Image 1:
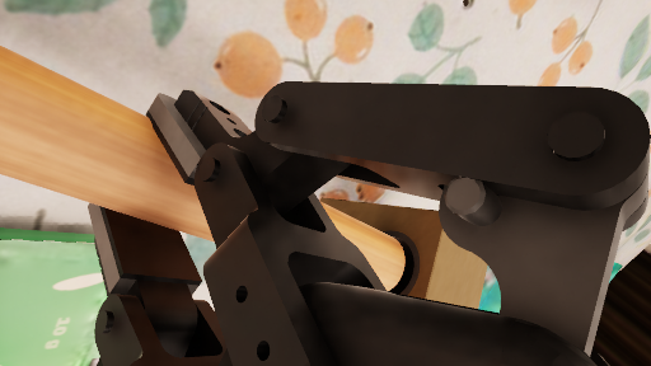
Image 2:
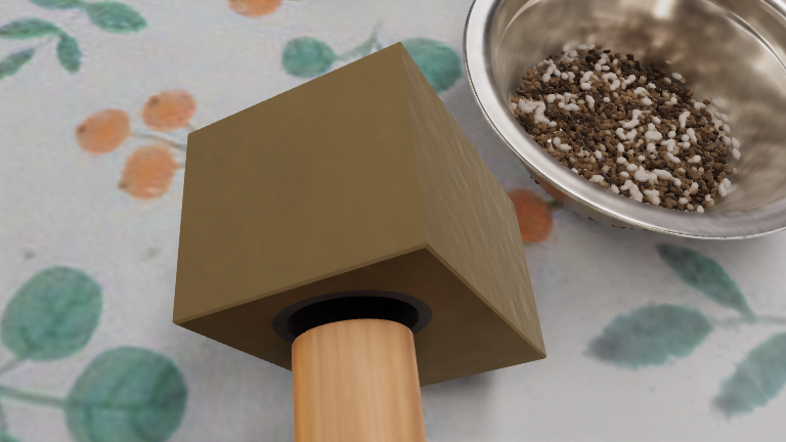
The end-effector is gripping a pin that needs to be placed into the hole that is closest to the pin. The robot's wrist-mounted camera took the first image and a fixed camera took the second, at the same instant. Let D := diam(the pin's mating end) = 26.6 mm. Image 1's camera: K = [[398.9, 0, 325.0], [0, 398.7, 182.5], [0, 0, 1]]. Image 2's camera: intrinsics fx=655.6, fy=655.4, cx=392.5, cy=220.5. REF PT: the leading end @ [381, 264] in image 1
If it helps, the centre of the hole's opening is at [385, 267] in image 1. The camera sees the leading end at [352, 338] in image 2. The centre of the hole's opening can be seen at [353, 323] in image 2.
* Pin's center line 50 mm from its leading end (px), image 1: [300, 231]
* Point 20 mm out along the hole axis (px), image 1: [359, 256]
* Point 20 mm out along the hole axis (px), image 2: [359, 415]
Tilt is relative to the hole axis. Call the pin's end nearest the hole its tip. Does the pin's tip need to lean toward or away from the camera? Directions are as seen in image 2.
It needs to lean away from the camera.
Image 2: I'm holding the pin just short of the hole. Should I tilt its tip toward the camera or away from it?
Away from the camera.
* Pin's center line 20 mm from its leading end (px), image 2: [360, 433]
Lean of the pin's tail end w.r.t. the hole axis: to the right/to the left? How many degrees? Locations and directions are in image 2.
Right, 1°
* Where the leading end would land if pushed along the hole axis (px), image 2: [351, 323]
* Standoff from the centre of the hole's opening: 3.4 mm
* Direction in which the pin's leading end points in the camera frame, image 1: [0.69, 0.37, 0.62]
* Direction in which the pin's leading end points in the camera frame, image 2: [-0.11, -0.88, 0.46]
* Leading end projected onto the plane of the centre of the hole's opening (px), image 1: [385, 266]
